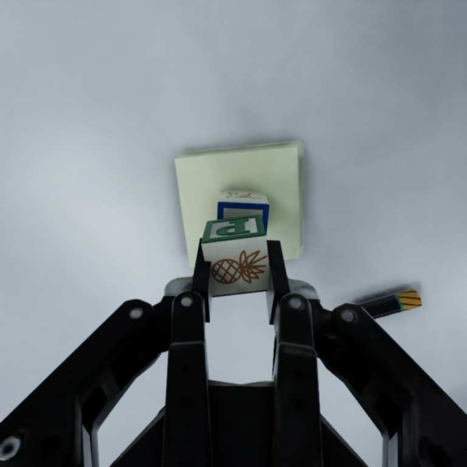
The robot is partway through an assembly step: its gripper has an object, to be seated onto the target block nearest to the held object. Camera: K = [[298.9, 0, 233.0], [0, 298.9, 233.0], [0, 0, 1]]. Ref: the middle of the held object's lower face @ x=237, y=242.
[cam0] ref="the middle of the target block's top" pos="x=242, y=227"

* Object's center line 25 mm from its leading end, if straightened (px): x=238, y=263
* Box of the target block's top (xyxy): [216, 201, 269, 251]
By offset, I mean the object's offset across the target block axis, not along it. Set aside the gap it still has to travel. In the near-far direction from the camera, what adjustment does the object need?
Move it nearer the camera.
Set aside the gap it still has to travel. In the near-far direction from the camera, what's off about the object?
It's too far from the camera.
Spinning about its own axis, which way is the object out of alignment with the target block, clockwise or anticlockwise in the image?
It's out anticlockwise.
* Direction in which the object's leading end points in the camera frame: [0.01, -0.36, 0.93]
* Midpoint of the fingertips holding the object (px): x=239, y=253
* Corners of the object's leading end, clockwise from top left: x=206, y=221, x=261, y=213, x=266, y=262, x=215, y=269
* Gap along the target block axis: 10.3 mm
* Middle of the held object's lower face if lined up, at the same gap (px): x=242, y=234
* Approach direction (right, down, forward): [0.00, -0.37, 0.93]
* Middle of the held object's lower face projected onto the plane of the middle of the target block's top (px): x=237, y=235
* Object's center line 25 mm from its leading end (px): x=237, y=262
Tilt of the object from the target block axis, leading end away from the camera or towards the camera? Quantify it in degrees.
0°
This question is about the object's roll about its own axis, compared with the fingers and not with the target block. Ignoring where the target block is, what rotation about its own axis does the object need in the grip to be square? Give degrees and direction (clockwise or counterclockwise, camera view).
9° clockwise
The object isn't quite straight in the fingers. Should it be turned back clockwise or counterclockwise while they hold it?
It should be turned back clockwise, 9 degrees.
